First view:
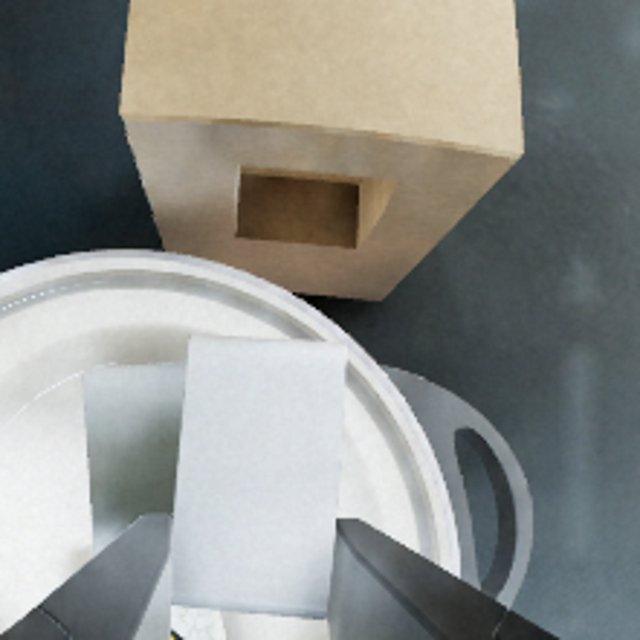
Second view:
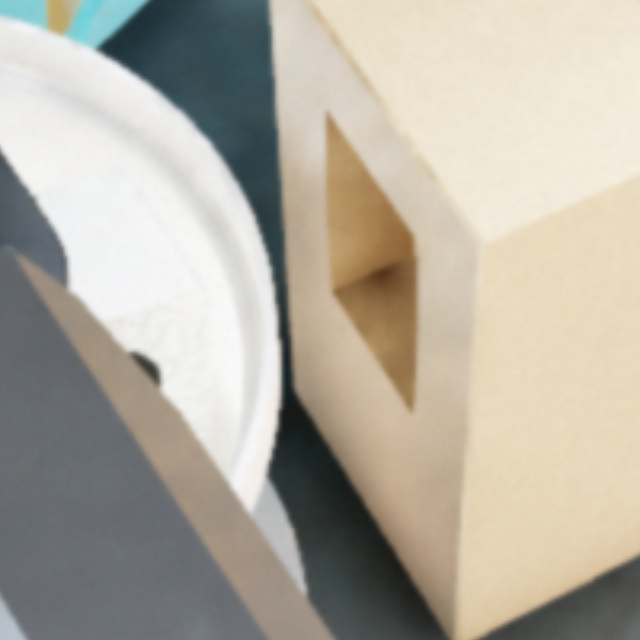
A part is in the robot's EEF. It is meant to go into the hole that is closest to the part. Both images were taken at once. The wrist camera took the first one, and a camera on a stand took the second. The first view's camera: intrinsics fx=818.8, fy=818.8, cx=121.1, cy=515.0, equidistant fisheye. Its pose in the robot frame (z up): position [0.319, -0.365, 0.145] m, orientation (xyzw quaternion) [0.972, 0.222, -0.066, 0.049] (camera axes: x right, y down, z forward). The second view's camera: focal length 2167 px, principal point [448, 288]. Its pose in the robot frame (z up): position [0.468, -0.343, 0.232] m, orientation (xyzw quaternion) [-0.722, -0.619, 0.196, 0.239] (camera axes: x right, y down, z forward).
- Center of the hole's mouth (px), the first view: [306, 212]
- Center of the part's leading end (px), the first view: [272, 365]
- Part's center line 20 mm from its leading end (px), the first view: [263, 495]
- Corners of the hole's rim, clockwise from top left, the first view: [234, 165], [401, 181], [359, 249], [232, 237]
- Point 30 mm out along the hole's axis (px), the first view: [295, 400]
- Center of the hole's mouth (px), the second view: [371, 268]
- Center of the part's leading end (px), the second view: [172, 328]
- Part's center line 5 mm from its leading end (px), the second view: [133, 342]
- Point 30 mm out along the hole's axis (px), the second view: [147, 368]
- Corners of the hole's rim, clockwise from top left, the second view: [323, 105], [419, 244], [415, 419], [329, 288]
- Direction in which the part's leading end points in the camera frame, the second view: [0.86, -0.33, 0.39]
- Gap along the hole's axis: 25.0 mm
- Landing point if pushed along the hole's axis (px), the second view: [356, 246]
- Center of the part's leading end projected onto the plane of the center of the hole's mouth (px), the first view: [282, 210]
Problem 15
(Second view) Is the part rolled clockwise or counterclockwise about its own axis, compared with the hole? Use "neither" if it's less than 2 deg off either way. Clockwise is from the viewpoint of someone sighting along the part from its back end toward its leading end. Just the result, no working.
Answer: Counterclockwise
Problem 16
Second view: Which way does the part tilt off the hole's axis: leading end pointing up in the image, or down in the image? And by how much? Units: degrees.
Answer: 3 deg down
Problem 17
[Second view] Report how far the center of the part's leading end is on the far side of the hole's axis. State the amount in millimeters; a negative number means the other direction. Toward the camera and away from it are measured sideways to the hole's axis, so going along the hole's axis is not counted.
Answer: +2.2
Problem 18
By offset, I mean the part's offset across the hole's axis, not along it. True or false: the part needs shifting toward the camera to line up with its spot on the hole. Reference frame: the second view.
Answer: True
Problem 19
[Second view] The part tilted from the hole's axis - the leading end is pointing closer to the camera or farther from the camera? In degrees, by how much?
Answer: 6 deg farther
